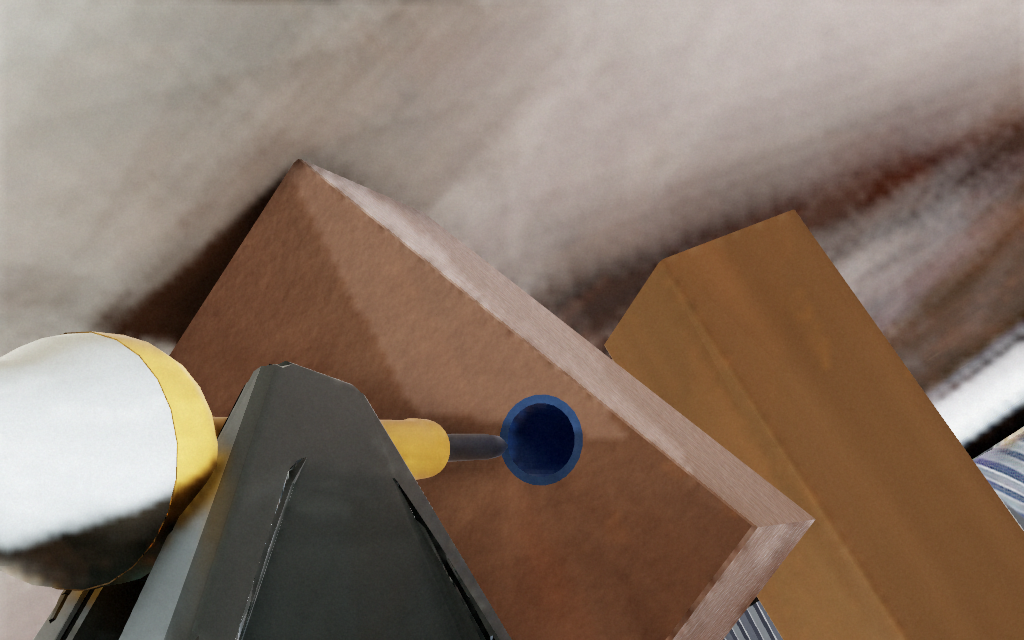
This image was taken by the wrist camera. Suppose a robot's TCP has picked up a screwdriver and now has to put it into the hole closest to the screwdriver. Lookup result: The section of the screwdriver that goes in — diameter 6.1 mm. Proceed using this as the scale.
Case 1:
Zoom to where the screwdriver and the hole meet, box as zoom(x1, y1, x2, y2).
zoom(360, 330, 630, 600)
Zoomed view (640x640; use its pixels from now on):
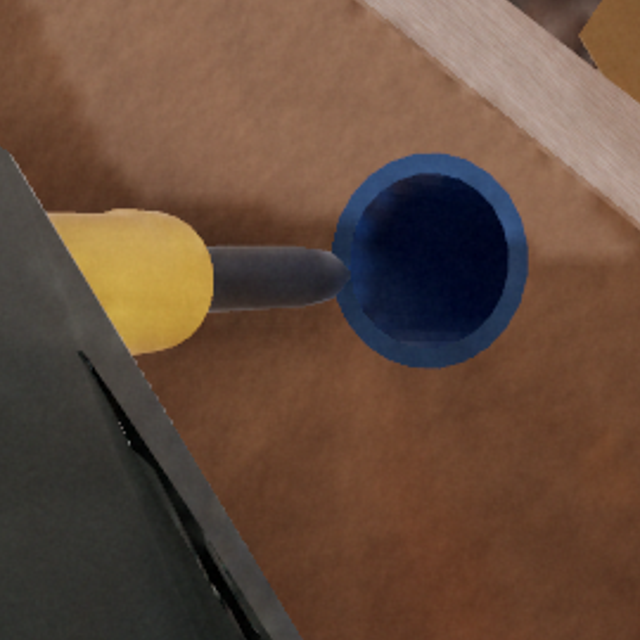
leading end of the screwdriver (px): [344, 275]
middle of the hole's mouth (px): [428, 260]
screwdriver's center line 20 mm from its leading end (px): [162, 280]
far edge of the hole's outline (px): [349, 253]
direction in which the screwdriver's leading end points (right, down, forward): [0.39, 0.09, 0.92]
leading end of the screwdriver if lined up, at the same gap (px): [390, 256]
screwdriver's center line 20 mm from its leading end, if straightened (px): [150, 260]
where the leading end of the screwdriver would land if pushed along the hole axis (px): [383, 277]
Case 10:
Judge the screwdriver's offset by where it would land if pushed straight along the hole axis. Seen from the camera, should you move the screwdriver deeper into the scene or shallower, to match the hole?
Shallower
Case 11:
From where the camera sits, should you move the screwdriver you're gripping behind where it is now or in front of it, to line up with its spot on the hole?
In front
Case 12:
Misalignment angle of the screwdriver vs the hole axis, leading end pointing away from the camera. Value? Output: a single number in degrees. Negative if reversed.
2
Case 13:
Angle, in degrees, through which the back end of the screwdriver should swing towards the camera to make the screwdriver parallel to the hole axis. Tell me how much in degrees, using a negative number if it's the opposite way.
-2
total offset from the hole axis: 3 mm
